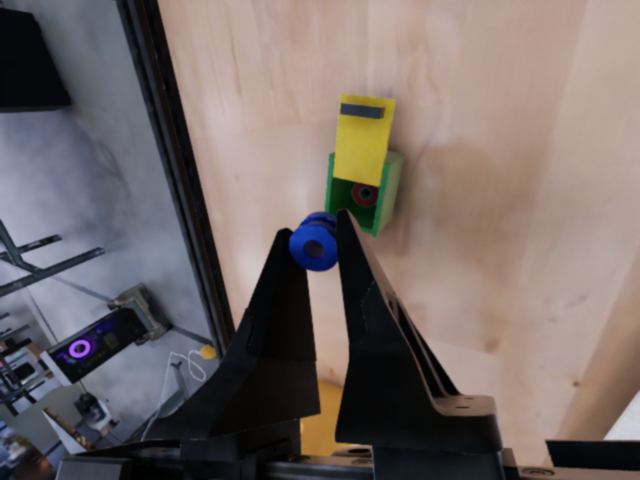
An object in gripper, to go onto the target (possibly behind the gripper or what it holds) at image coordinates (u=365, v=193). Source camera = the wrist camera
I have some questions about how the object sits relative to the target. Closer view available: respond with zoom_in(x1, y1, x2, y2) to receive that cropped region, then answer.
zoom_in(250, 140, 400, 290)
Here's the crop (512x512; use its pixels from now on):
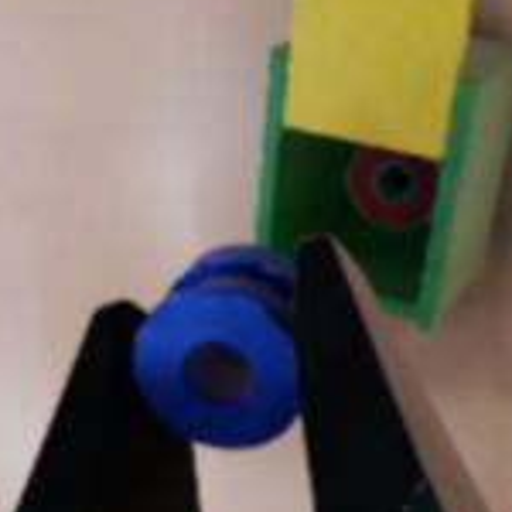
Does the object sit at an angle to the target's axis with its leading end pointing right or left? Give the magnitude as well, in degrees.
Left, 11°
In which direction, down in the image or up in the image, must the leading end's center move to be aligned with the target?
Down
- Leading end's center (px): (250, 319)
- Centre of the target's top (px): (393, 183)
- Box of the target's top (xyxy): [344, 132, 445, 232]
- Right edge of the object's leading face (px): (331, 329)
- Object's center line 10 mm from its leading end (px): (227, 357)
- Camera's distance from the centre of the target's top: 18.6 cm
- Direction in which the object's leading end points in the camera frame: [0.27, -0.45, 0.85]
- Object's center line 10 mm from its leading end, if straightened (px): (212, 353)
